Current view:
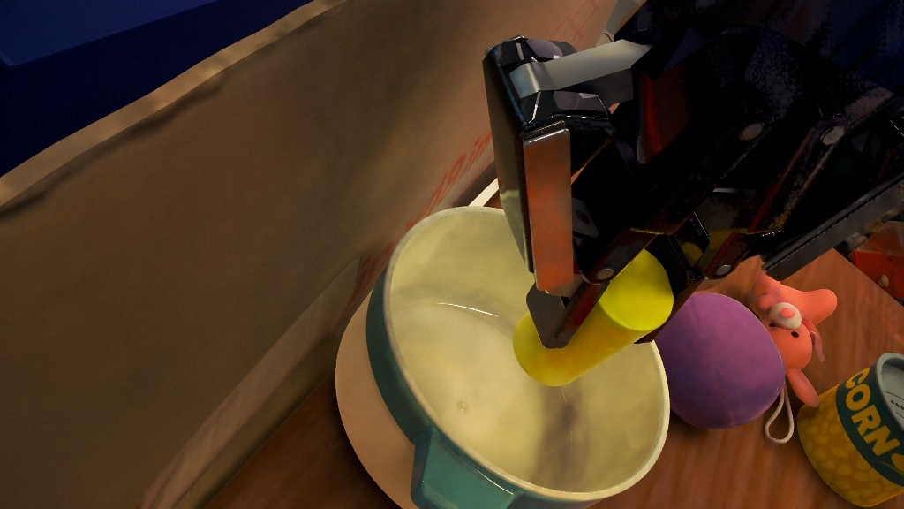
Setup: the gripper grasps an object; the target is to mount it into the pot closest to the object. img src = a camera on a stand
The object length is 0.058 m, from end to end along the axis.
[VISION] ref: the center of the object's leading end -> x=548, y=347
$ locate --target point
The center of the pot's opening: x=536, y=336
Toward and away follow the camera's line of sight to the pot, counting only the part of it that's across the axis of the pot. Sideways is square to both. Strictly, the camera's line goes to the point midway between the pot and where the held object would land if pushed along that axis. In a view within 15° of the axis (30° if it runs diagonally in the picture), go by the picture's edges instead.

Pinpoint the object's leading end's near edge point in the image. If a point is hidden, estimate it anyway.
x=523, y=370
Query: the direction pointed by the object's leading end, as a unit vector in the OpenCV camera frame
[-0.34, 0.42, 0.84]
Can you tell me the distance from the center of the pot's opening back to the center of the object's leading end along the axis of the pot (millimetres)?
4.1 mm
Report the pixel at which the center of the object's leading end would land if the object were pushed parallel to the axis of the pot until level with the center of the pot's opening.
x=542, y=353
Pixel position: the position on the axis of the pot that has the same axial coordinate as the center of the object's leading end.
x=542, y=330
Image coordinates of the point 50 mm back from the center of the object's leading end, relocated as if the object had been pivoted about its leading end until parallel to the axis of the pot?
x=633, y=270
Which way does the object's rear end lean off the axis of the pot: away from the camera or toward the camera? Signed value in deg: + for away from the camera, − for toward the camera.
-15.0
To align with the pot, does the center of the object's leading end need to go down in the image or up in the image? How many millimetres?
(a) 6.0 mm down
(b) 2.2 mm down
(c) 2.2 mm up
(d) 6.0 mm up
d
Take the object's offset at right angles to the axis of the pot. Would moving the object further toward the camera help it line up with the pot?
No
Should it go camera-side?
No.
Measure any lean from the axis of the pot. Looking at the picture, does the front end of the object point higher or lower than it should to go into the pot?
higher
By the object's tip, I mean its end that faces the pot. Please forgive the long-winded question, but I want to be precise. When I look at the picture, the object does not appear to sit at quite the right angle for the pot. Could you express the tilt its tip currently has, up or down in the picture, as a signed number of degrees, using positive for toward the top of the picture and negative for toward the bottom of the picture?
+2.9°
